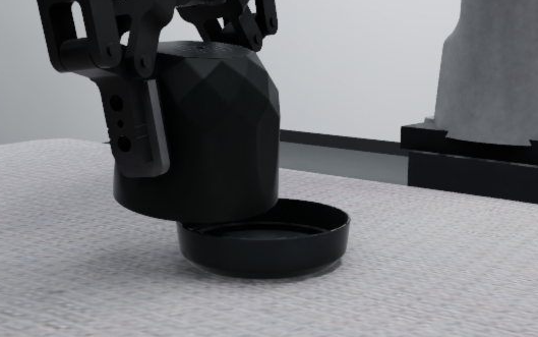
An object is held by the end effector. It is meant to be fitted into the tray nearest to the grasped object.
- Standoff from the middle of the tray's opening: 12.2 mm

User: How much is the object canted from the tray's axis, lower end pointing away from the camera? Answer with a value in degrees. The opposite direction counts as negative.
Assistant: +7

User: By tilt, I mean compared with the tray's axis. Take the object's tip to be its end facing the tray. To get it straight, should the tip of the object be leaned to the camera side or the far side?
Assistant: Lean it 7° to the camera side.
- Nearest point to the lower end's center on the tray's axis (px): (263, 190)
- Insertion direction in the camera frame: [-0.01, 0.98, 0.22]
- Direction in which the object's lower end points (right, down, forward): [-0.07, 0.94, 0.33]
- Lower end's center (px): (196, 193)

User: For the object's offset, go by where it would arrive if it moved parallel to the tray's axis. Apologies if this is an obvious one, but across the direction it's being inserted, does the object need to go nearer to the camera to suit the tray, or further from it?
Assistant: further

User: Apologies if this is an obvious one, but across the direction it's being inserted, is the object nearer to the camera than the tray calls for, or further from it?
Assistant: nearer
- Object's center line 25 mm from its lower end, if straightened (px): (195, 138)

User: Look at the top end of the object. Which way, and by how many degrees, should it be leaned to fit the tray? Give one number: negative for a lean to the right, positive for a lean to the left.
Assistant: +3°
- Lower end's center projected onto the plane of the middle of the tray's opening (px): (196, 219)
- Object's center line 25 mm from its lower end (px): (198, 139)
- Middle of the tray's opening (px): (263, 216)
